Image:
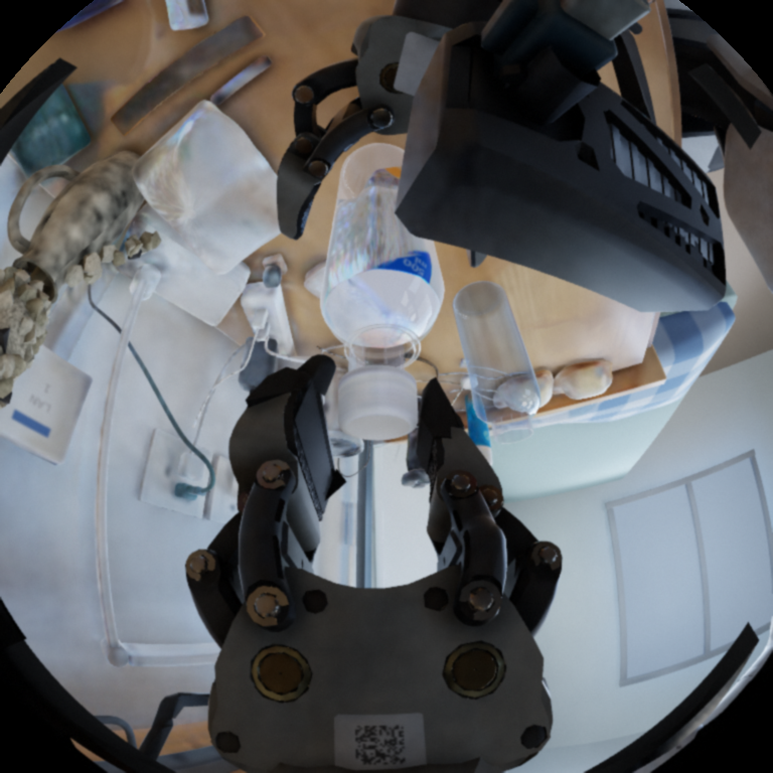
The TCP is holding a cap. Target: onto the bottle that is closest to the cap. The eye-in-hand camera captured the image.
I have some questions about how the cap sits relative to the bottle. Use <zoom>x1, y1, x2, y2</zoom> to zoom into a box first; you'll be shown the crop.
<zoom>290, 320, 440, 470</zoom>
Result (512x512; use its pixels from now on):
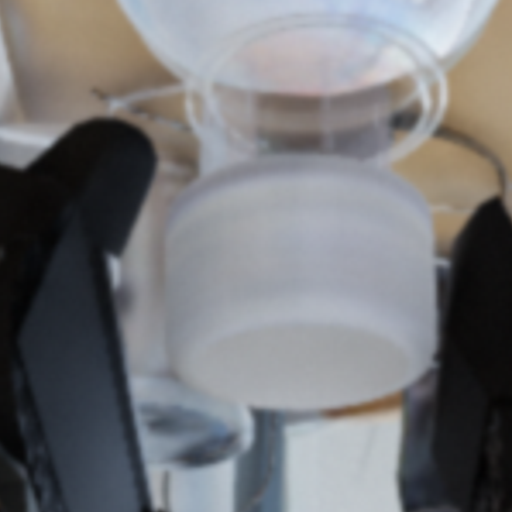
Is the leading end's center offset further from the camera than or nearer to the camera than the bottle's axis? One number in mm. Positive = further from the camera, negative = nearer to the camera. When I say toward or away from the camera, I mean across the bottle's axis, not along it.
-7
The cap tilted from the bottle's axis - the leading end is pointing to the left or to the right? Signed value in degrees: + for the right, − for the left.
-0.2
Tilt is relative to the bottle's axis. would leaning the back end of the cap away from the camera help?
no
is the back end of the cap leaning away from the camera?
yes
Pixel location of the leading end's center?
[299, 224]
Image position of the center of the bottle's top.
[298, 202]
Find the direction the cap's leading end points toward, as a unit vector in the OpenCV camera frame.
[-0.03, -0.87, 0.49]
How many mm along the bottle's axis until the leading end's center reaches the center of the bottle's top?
7 mm
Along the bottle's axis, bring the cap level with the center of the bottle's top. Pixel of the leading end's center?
[298, 169]
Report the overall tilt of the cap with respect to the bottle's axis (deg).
1.5 deg
